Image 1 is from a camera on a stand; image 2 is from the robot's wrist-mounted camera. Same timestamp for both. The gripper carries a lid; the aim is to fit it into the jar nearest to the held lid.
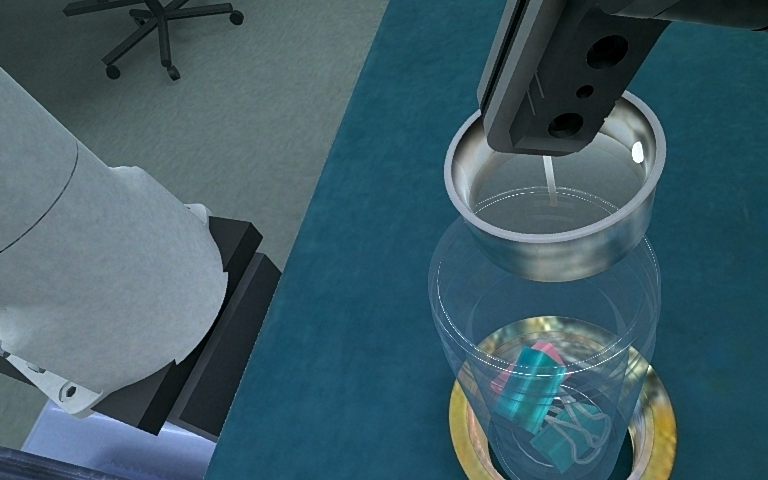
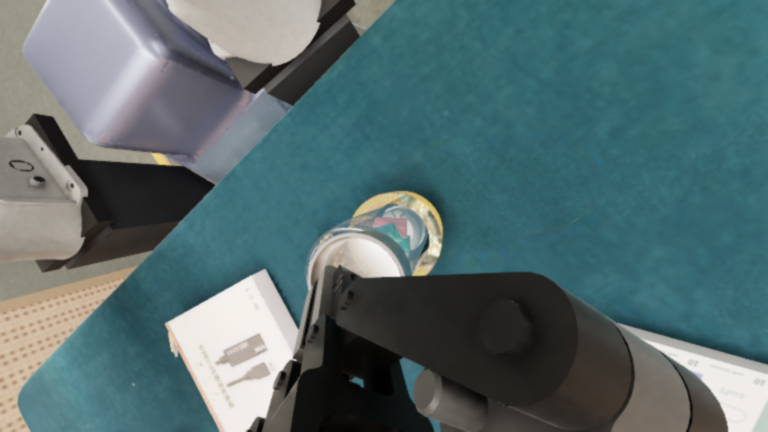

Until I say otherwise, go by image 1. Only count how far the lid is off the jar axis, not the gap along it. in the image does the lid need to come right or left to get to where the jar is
left
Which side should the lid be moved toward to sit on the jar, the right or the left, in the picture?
left
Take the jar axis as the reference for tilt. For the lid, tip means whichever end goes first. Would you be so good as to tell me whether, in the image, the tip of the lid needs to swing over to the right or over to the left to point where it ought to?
It needs to swing 4° over to the left.
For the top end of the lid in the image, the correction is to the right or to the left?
right
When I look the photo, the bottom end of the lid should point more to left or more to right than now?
left
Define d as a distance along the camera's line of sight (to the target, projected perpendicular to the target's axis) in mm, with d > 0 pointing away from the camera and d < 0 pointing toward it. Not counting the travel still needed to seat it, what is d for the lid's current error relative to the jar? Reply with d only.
14.4
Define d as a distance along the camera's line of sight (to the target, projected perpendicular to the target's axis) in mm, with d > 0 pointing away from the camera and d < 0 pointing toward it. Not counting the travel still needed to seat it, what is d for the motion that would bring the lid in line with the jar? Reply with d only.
-14.4
